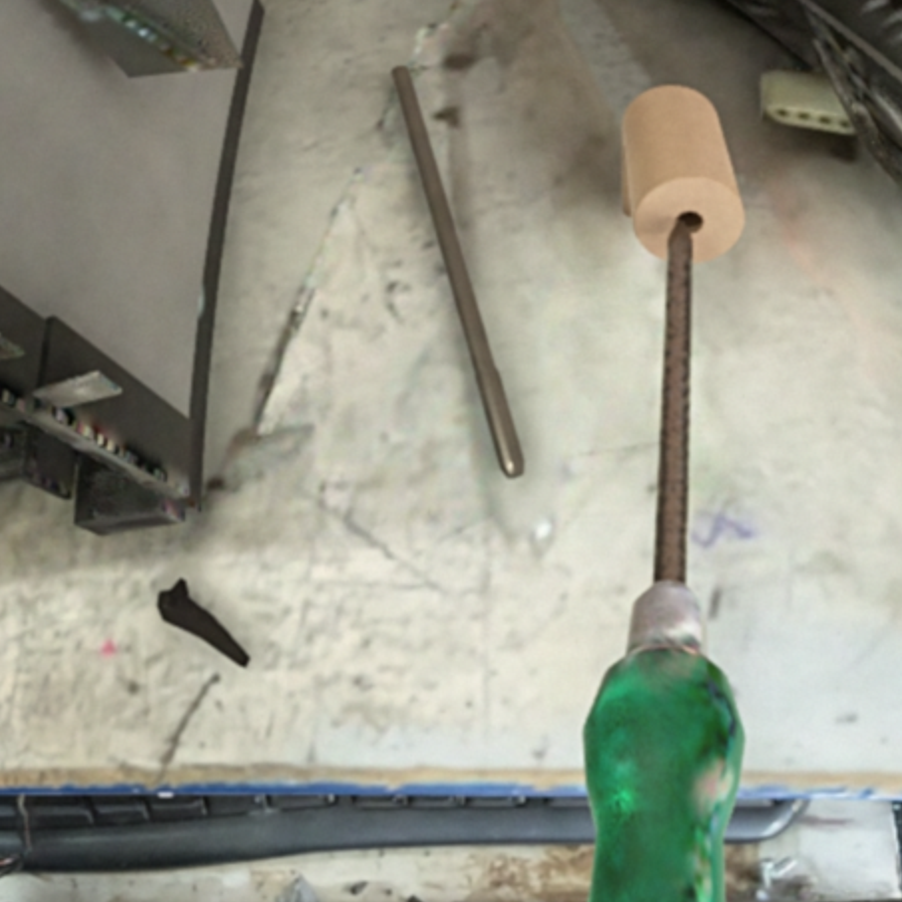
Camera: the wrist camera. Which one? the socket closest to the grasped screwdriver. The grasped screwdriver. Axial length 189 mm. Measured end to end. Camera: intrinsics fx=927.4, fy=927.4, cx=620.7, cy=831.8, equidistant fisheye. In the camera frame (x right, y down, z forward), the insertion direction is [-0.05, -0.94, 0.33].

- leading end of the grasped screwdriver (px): [680, 223]
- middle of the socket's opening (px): [689, 222]
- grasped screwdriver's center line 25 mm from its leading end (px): [678, 298]
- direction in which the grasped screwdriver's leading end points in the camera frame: [0.05, -0.95, 0.31]
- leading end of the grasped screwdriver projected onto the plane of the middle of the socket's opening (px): [680, 221]

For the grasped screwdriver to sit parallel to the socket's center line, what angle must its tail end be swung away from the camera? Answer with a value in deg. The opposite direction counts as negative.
0

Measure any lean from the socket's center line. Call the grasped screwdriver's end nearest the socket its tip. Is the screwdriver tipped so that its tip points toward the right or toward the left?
Its tip points toward the right.

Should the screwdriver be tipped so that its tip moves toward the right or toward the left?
Its tip should move toward the left.
